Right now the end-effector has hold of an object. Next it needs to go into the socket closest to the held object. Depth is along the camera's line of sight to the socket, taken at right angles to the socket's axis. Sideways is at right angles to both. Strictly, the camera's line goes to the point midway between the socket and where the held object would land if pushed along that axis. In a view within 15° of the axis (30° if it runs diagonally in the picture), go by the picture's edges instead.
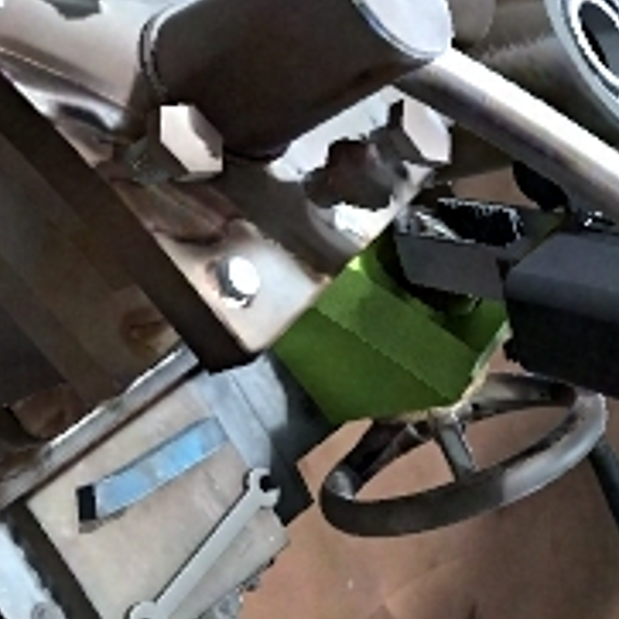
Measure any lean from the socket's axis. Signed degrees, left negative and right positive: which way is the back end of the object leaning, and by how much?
+4°
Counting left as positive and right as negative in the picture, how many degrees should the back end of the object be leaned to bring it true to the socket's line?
4°
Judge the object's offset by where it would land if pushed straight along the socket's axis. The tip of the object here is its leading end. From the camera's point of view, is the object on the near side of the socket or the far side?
The near side.
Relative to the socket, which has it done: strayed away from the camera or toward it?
toward
